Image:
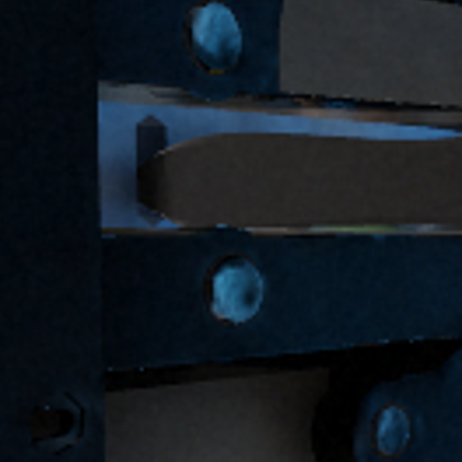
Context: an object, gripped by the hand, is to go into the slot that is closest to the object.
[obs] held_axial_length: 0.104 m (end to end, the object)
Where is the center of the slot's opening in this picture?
(152, 170)
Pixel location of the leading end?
(146, 184)
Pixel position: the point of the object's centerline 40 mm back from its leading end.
(413, 183)
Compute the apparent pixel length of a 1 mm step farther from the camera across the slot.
8.1
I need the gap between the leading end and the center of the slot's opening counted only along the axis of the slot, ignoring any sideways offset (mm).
1.1 mm
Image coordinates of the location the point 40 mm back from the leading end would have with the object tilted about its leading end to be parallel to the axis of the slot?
(433, 185)
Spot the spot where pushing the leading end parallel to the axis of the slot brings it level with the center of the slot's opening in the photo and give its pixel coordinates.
(139, 184)
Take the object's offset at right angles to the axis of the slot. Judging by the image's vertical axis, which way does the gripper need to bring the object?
Up
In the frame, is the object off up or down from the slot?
down
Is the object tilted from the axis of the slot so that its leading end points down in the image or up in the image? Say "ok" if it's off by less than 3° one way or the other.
ok
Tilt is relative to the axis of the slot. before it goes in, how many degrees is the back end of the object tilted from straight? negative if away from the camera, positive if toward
+4°
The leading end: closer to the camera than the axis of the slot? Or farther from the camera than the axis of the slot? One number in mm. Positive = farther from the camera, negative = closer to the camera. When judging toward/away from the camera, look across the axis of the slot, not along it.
-1.7
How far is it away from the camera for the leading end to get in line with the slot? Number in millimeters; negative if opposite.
1.7
